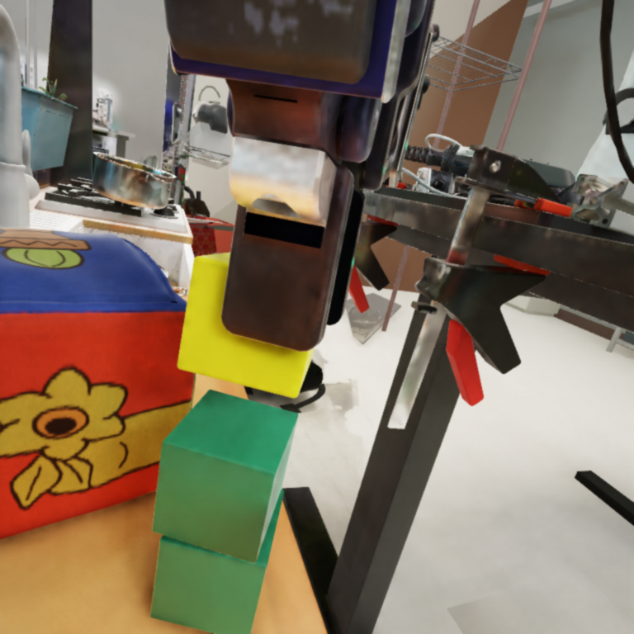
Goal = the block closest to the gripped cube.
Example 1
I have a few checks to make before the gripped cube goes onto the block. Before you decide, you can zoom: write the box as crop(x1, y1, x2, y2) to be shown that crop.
crop(60, 300, 320, 560)
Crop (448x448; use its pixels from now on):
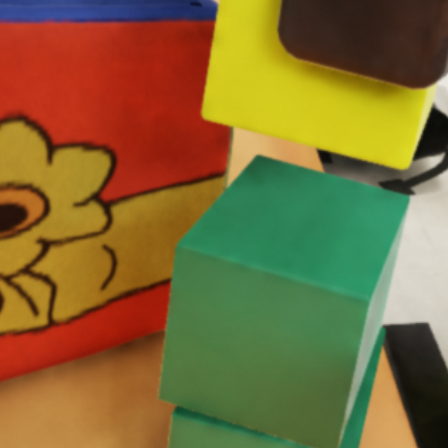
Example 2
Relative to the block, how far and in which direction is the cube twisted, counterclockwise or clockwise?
It's twisted 2° counterclockwise.
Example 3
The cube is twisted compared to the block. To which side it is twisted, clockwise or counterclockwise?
Counterclockwise
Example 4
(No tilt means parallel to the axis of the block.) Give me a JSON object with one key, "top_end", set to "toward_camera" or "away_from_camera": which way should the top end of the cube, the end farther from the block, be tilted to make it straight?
{"top_end": "toward_camera"}
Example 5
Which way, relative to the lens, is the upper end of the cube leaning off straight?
Away from the lens
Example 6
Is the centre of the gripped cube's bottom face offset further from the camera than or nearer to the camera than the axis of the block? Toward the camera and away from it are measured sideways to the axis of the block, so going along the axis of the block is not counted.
further
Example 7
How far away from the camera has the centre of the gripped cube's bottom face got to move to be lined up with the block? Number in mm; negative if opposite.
-0.7
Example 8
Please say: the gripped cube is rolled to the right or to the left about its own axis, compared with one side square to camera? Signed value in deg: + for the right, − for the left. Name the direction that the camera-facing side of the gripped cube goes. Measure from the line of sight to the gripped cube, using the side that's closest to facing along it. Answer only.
-11
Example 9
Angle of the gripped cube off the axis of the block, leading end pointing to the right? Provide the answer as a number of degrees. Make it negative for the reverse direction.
-1
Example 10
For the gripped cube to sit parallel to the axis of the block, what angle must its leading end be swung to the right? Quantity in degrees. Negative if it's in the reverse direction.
+1
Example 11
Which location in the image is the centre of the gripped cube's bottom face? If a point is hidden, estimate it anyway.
(329, 113)
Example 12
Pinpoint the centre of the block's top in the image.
(306, 215)
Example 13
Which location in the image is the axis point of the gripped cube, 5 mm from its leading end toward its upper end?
(335, 82)
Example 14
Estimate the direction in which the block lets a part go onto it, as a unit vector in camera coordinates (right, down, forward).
[-0.22, 0.93, 0.30]
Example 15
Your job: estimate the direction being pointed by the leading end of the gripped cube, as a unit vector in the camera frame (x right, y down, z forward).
[-0.23, 0.95, 0.21]
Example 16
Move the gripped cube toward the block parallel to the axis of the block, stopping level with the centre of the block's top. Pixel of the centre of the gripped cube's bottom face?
(310, 213)
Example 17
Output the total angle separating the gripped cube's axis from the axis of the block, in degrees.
5°
